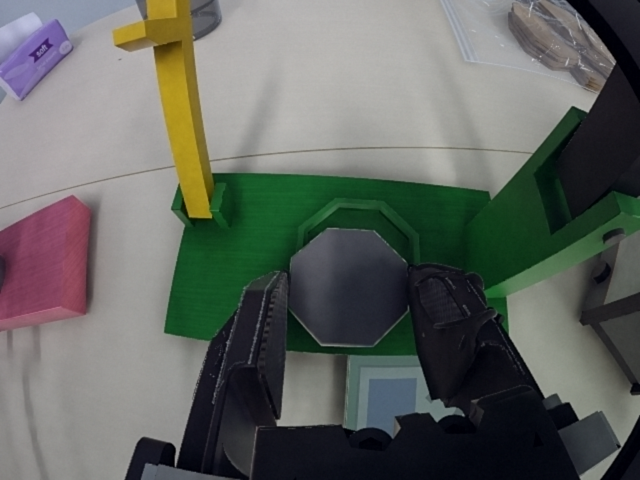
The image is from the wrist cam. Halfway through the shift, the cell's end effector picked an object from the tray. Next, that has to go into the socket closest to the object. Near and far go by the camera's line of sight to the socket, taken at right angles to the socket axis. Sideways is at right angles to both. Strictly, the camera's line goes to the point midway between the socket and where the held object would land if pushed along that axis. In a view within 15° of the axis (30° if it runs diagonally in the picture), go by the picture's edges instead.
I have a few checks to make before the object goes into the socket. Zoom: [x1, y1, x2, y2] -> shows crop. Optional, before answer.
[150, 100, 500, 450]
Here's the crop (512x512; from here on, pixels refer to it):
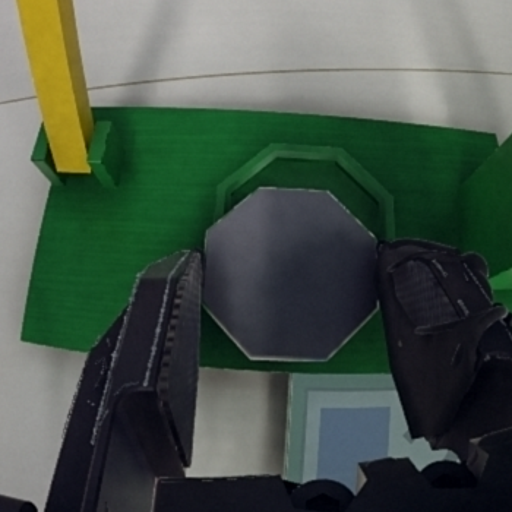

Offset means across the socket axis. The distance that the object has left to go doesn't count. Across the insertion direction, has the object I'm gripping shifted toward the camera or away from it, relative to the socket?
It has shifted toward the camera.
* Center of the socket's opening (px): (306, 225)
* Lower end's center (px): (288, 279)
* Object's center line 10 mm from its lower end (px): (291, 271)
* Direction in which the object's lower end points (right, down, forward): [0.00, 0.38, 0.93]
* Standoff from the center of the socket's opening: 2.5 mm
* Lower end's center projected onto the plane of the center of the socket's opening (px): (287, 281)
